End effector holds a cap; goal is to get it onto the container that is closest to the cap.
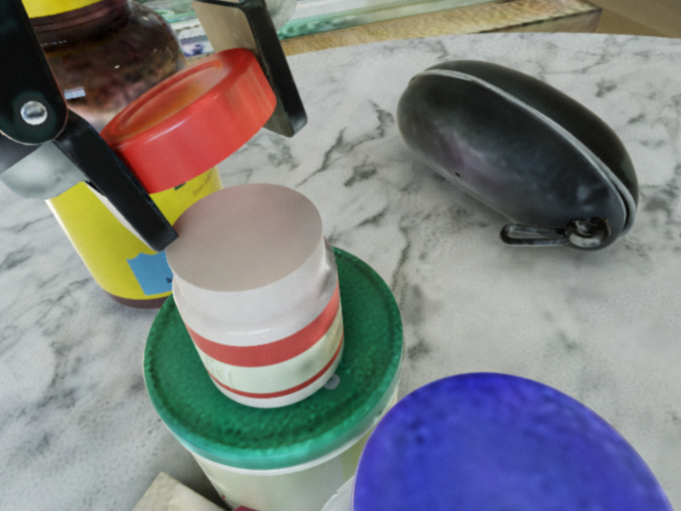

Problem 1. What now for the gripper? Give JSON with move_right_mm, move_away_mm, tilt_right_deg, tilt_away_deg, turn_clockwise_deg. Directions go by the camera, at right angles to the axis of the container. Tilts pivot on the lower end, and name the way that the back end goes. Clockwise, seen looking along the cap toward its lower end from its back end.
{"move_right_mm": 3.7, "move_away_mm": -20.4, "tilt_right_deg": 18, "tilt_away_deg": -13, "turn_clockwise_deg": 0}
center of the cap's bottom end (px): (202, 139)
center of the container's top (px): (244, 231)
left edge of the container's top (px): (164, 252)
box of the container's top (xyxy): [164, 183, 322, 292]
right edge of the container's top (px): (319, 211)
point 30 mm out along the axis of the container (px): (215, 126)
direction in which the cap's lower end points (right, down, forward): [0.42, 0.70, 0.57]
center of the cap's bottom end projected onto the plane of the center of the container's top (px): (216, 188)
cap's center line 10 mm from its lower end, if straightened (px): (191, 104)
